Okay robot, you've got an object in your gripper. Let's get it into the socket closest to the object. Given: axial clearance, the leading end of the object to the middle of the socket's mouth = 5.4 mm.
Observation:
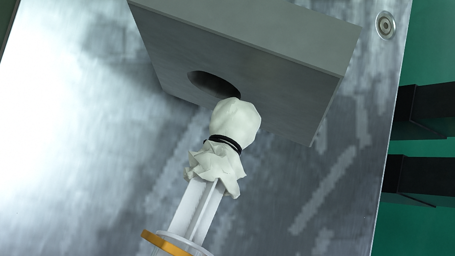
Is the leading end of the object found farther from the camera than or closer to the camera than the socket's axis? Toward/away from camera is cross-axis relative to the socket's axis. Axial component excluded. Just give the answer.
Closer
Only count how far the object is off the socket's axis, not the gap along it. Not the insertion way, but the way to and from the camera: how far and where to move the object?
9.4 mm farther from the camera
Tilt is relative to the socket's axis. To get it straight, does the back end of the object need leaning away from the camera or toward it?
Away from the camera
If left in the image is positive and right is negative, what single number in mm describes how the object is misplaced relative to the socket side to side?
-14.0 mm
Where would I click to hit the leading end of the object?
(243, 104)
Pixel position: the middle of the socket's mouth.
(214, 86)
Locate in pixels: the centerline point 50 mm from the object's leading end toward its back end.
(193, 219)
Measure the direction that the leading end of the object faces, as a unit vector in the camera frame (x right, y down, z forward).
[0.37, -0.84, 0.40]
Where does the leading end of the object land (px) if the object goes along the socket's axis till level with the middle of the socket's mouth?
(248, 93)
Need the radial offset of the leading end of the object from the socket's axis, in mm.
16.9 mm
